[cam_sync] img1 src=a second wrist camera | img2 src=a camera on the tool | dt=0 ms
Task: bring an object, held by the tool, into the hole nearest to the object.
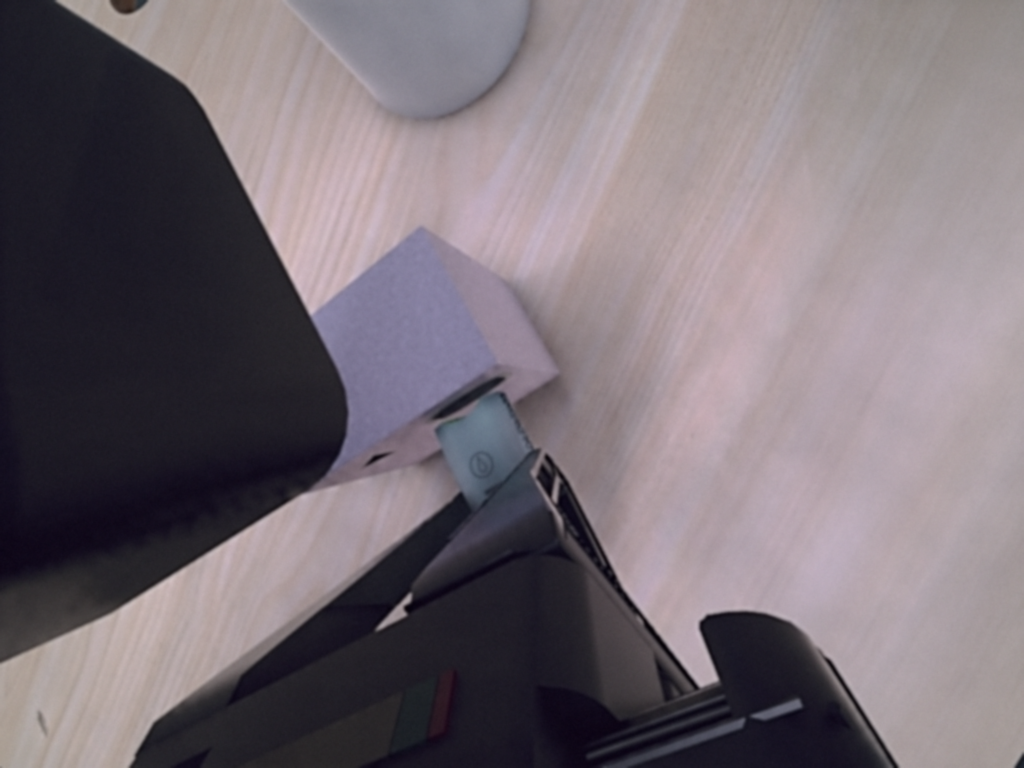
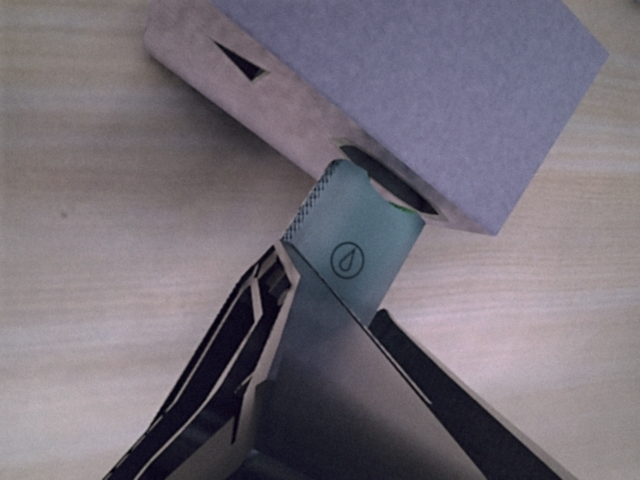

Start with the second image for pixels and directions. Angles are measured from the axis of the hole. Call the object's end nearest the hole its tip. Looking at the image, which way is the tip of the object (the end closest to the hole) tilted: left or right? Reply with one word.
left
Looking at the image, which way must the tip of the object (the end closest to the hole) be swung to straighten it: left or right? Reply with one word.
right
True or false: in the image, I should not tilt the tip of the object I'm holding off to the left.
True
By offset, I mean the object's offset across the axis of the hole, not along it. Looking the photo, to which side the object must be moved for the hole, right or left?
Right
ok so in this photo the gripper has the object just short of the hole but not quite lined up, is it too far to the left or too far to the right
too far to the left
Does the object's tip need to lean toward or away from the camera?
It needs to lean toward the camera.
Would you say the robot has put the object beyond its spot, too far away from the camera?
No
